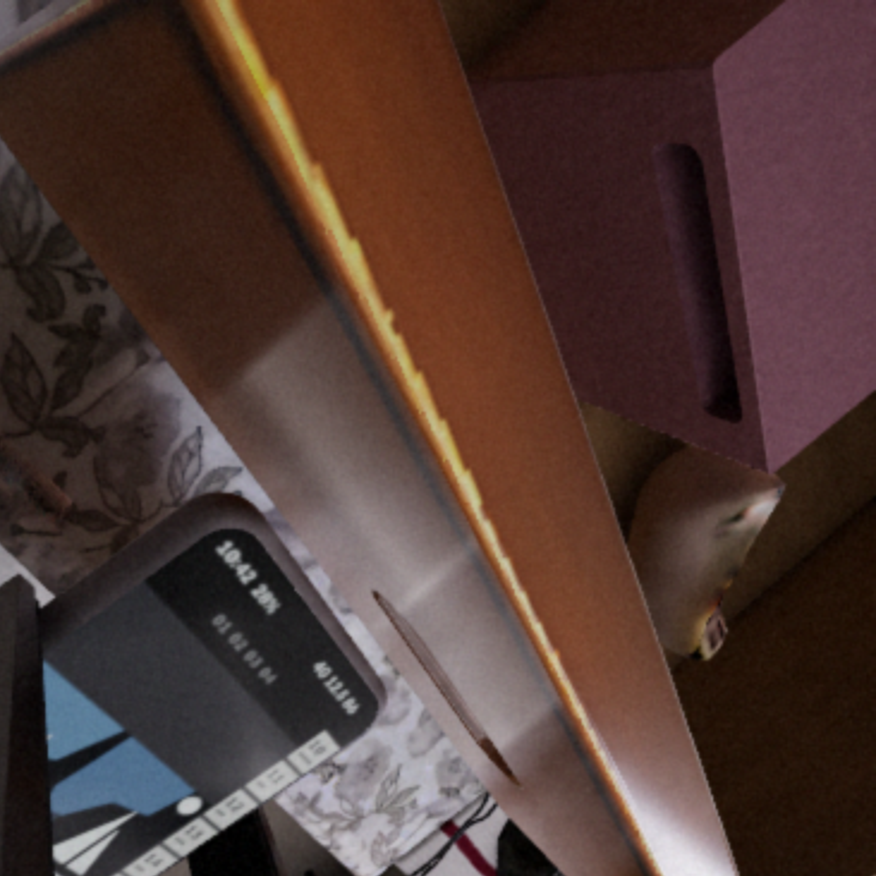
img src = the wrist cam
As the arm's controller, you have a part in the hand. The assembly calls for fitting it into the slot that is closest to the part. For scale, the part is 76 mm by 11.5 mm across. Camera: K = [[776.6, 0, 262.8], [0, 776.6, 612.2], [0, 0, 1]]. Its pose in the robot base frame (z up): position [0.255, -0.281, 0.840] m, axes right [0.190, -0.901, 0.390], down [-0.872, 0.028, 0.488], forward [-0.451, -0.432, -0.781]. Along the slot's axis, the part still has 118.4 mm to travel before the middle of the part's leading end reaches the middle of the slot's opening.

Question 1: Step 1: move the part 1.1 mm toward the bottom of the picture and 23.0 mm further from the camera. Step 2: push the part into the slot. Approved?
No. Tilt the part's tail end 4° toward the bottom of the picture and 4° nearer to the camera, pivoting on its leading end. Then make that move, and slide it straight in.
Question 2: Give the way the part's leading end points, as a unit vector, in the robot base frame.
[0.69, -0.71, 0.10]
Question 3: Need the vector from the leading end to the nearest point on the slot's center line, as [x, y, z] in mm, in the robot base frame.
[-11.3, -11.3, -16.5]
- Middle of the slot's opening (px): [701, 299]
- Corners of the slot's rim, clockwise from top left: [649, 143], [699, 144], [744, 427], [703, 412]
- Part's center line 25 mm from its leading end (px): [232, 669]
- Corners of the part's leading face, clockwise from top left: [243, 487], [377, 673], [395, 699], [258, 509]
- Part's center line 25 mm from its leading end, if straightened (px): [237, 677]
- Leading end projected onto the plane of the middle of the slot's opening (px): [754, 249]
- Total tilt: 6°
